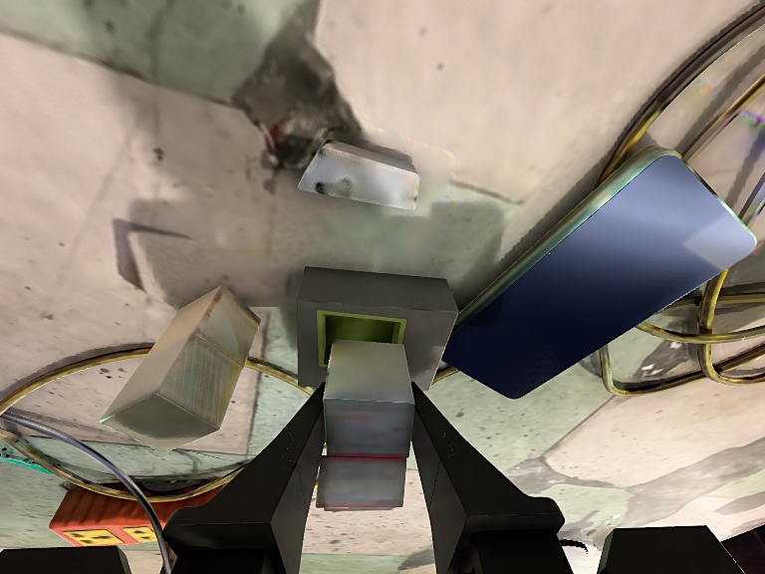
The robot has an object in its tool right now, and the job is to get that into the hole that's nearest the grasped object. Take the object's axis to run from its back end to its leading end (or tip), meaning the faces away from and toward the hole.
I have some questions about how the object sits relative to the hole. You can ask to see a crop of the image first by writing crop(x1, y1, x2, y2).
crop(250, 260, 460, 470)
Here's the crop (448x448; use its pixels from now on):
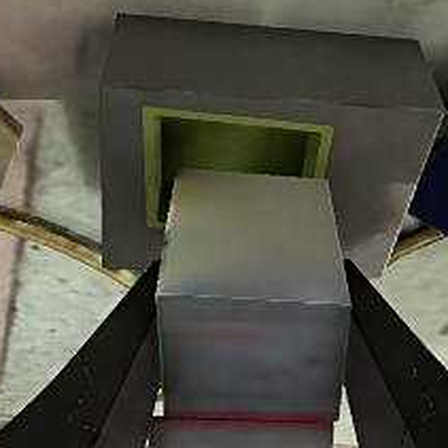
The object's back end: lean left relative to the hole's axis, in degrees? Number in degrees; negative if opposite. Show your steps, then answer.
Leading end at [251, 226]
30 mm back along its center line: [251, 315]
If it were straight, that would be at [254, 334]
The difference has a component of 3.1 px left
At about 4.59 px/mm, that's 3.1 / 4.59 = 0.7 mm
Its back end leans asin(0.7 / 30) = 1° that way, so its leading end points right
Answer: +1
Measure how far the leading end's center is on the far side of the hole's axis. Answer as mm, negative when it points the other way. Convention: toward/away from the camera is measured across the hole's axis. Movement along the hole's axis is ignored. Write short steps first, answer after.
Leading end at [251, 226], hole at [234, 176]
Gap along the axis ≈ 11.4 mm
Pushed straight in, it lands at [250, 193]
Its miss has a component of 17.1 px away from the camera
Scale that way ≈ 2.59 px/mm
Offset = 17.1 / 2.59 = 6.6 mm
Answer: +6.6
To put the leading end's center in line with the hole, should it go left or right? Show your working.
Leading end at [251, 226], hole at [234, 176]
Gap along the axis ≈ 11.4 mm
Pushed straight in, it lands at [250, 193]
Its miss has a component of 15.6 px right
Scale that way ≈ 3.75 px/mm
Offset = 15.6 / 3.75 = 4.2 mm
Answer: Left
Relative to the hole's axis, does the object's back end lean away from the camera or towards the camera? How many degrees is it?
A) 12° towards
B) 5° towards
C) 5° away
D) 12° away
A
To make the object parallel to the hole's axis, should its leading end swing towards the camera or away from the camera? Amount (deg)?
12° towards
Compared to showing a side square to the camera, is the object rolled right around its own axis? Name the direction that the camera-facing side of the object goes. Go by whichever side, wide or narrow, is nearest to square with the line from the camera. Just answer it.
Yes
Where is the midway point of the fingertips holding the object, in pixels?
[258, 268]
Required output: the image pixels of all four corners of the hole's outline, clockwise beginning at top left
[154, 115], [327, 127], [302, 229], [149, 221]
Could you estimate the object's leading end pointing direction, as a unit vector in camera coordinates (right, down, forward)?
[-0.04, -0.41, 0.91]
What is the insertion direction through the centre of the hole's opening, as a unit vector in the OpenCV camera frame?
[-0.06, -0.59, 0.81]
